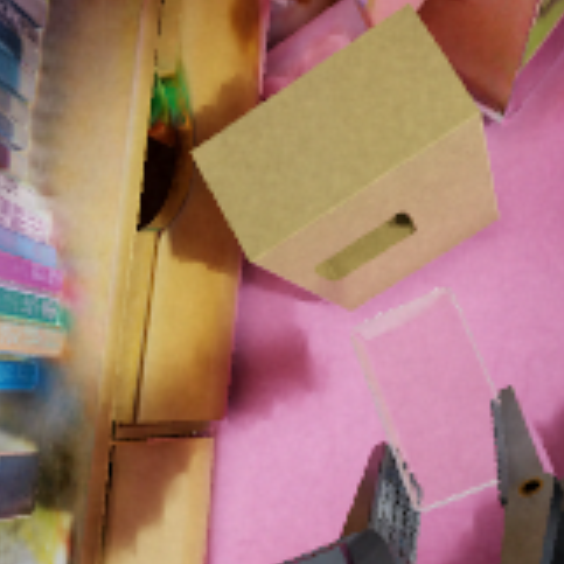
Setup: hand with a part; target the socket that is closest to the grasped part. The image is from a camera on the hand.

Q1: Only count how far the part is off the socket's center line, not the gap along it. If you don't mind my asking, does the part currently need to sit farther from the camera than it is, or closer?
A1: farther

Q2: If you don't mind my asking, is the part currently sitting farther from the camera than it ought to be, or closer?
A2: closer

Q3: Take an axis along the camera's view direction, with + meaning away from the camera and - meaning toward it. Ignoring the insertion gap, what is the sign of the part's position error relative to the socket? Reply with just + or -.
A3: -

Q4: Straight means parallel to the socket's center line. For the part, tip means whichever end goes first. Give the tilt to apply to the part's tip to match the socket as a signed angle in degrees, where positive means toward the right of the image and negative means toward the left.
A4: -8°

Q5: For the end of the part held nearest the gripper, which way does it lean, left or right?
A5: left

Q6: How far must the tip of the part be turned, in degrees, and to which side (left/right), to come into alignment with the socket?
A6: 8 degrees, left

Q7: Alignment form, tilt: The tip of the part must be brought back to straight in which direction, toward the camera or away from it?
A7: The tip must be brought back 6° toward the camera.

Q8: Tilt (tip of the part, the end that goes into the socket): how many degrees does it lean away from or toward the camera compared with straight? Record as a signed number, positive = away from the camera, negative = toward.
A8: 6°

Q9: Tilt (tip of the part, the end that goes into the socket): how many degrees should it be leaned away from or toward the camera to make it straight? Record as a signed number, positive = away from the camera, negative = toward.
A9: -6°

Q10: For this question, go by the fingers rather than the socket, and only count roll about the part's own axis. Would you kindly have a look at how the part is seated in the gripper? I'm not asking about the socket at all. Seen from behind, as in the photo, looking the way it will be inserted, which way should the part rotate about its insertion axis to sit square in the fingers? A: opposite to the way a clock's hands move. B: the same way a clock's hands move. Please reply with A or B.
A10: A
